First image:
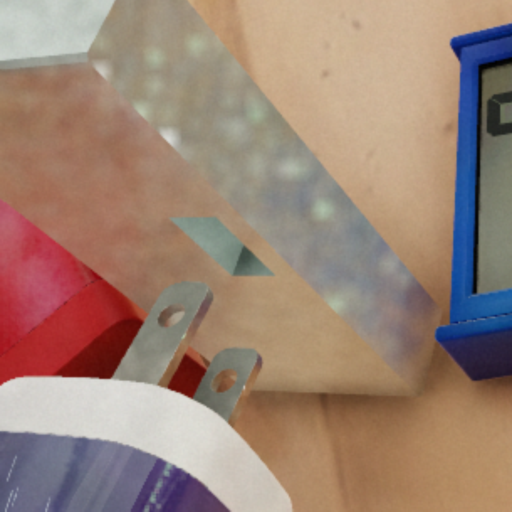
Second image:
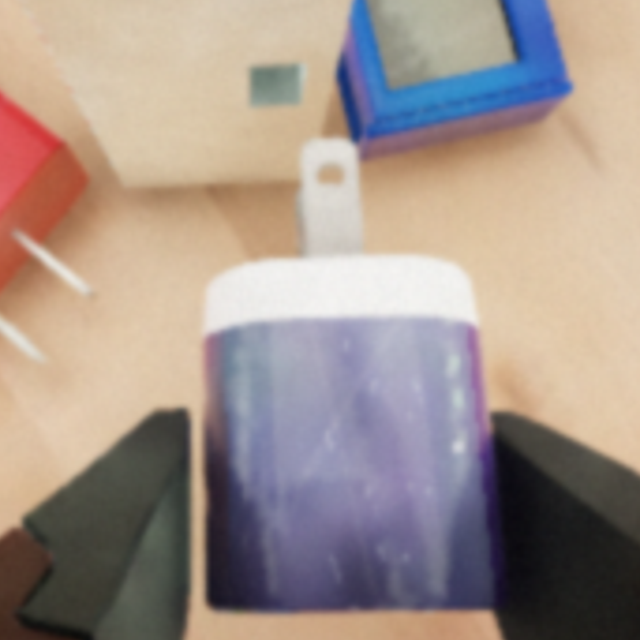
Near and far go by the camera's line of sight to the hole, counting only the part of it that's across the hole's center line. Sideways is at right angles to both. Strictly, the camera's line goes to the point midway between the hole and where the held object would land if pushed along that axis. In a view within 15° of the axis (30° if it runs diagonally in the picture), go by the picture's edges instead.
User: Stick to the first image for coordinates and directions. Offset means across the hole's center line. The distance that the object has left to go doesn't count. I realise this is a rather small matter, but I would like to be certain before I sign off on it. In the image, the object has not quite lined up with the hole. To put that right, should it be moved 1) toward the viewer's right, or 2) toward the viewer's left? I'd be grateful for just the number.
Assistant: 2
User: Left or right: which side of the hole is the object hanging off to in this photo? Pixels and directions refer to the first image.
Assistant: right
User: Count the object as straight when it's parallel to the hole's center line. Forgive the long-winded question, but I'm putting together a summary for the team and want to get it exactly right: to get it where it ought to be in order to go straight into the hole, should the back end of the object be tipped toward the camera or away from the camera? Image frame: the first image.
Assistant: Away
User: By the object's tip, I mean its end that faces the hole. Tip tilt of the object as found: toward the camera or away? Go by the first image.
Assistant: As found, the tip is tilted 7° away from the camera.
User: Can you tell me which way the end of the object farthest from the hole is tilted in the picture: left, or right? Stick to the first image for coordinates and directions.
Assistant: Left
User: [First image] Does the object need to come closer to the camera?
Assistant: No.
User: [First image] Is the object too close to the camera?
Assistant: Yes.
